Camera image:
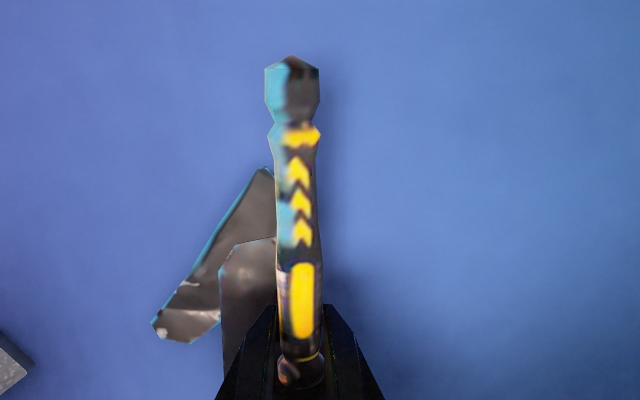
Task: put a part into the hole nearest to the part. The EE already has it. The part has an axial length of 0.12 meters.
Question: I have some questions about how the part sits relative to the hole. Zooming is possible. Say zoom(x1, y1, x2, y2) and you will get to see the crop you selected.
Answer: zoom(180, 190, 390, 400)
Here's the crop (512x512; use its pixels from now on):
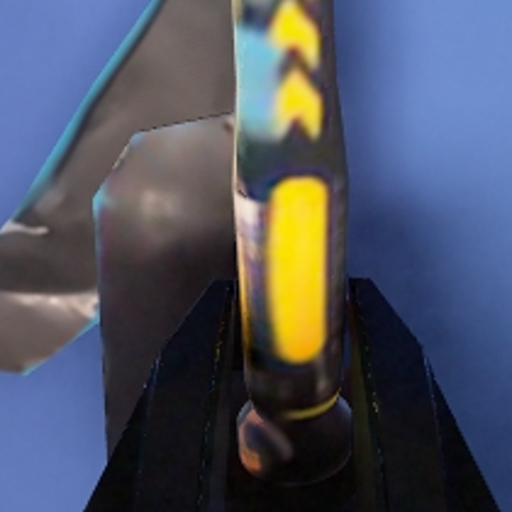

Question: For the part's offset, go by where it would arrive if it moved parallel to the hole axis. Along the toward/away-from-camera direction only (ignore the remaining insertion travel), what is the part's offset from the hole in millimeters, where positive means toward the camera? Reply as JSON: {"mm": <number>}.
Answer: {"mm": -2.8}

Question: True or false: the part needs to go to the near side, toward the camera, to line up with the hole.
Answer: True

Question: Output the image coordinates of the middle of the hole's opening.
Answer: [296, 469]

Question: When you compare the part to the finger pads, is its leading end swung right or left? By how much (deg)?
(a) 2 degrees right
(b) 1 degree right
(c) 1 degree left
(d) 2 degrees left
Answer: a

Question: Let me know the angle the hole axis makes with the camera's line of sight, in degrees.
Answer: 36 degrees

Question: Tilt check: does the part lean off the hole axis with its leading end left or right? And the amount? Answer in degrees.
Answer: Left, 1 degree

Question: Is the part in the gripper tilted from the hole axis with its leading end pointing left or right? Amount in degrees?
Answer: Left, 1 degree

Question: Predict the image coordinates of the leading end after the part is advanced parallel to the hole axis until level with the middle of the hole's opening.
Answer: [295, 454]

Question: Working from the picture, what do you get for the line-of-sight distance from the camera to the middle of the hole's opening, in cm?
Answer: 16.1 cm

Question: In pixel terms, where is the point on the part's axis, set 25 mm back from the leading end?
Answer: [292, 334]

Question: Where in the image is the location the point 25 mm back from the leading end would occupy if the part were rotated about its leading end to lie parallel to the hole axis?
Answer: [289, 339]

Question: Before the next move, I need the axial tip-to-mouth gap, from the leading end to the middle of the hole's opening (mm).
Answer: 1.2 mm

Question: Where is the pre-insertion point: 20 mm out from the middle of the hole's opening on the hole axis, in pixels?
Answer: [291, 382]

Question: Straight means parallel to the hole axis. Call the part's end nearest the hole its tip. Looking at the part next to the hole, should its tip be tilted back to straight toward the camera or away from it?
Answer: Its tip should be tilted back away from the camera.

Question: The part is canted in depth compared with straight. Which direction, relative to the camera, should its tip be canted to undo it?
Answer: Away from the camera
